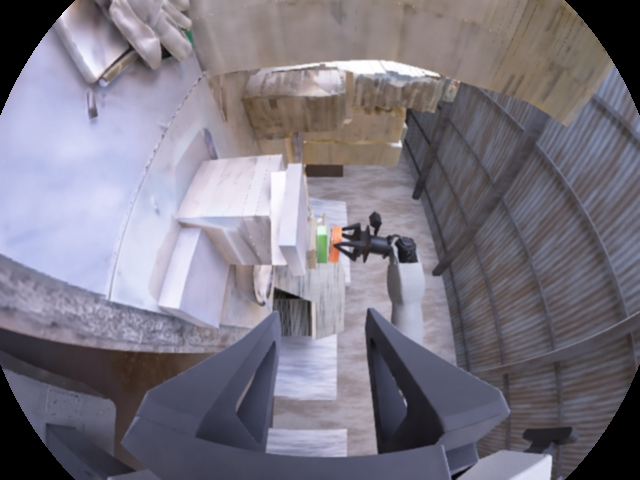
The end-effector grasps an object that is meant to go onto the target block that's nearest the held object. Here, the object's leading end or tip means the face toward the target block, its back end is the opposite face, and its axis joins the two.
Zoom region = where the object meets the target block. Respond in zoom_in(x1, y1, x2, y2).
zoom_in(280, 190, 380, 290)
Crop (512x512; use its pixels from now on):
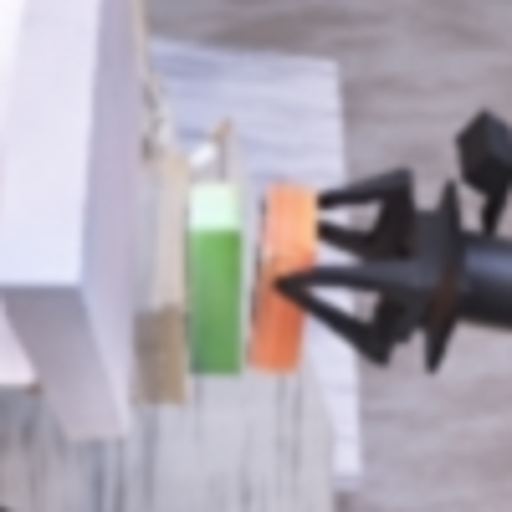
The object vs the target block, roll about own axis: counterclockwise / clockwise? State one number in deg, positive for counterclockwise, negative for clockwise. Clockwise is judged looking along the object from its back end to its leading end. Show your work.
Across its leading end, its midline runs from [248, 333] to [263, 214]
Matched to the target block, that would run from [248, 344] to [263, 204]
So it's rolled about 13° counterclockwise
Final answer: 13
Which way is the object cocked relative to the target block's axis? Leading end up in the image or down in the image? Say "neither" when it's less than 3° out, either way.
Up
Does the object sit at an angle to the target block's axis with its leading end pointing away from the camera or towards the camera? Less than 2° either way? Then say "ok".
ok
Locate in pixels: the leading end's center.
[255, 276]
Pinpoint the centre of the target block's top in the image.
[241, 278]
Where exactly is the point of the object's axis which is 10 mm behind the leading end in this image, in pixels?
[272, 278]
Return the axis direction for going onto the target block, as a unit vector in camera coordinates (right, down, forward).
[-1.00, 0.00, 0.03]
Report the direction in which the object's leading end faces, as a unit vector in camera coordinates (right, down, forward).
[-0.99, -0.10, 0.03]
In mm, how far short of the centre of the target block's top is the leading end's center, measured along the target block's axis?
Hard to tell at this size: roughly 0 to 48 mm. A closer look would settle it.
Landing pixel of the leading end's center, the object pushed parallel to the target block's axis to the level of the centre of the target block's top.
[241, 276]
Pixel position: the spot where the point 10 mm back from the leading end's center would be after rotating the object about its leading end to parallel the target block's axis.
[272, 276]
